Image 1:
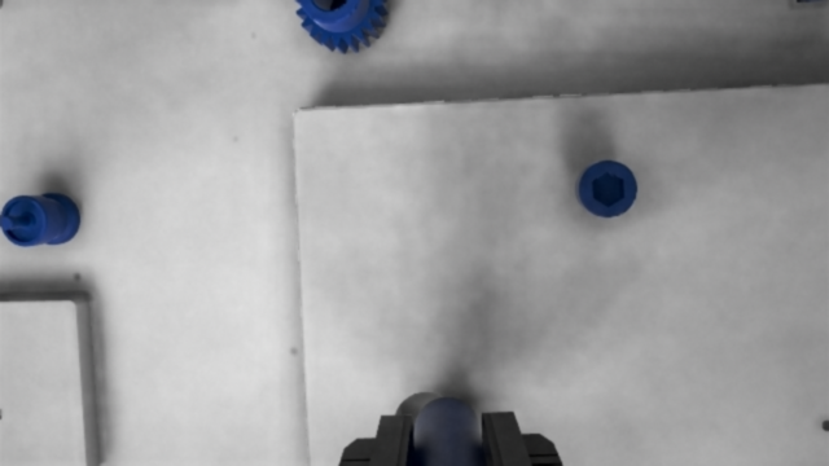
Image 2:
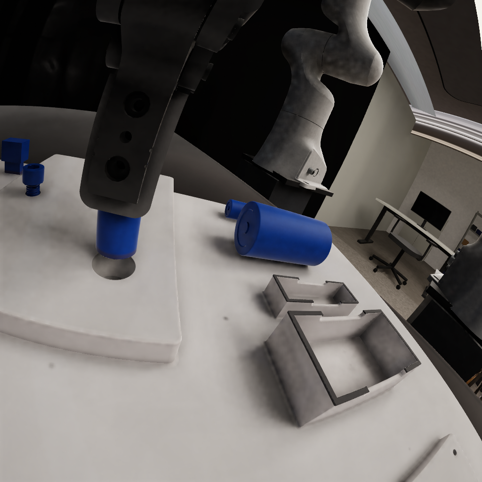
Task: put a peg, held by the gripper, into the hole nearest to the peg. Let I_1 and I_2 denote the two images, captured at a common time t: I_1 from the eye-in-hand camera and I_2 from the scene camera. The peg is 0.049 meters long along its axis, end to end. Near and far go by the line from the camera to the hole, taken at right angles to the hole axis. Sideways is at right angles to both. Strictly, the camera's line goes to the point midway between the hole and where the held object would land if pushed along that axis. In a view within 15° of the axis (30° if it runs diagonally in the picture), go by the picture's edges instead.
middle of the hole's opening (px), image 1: (427, 424)
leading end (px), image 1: (447, 428)
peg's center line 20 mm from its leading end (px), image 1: (448, 457)
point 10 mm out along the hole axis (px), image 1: (423, 438)
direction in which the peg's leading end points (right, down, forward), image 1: [0.03, -0.04, 1.00]
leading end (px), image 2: (116, 248)
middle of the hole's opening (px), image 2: (113, 263)
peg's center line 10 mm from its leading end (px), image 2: (118, 224)
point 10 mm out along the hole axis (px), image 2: (115, 241)
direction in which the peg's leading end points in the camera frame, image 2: [-0.31, 0.86, 0.39]
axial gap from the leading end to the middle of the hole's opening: 3.3 mm
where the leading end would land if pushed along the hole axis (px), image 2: (115, 255)
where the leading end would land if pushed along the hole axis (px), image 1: (447, 424)
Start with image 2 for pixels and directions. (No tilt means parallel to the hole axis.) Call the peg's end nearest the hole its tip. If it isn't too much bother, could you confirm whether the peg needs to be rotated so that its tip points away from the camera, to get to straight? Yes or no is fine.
Yes
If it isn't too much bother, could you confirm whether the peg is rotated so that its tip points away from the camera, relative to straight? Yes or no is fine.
No
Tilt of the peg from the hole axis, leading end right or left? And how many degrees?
right, 1°
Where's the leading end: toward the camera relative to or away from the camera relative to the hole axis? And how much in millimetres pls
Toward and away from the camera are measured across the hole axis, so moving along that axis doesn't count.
away, 5.3 mm
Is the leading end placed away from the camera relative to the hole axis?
yes
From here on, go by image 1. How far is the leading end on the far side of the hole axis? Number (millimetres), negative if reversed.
-1.5
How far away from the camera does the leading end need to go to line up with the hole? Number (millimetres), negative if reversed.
1.5
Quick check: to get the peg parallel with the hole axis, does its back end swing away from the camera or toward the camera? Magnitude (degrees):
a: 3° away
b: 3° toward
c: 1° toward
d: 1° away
a
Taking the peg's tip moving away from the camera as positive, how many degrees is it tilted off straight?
3°
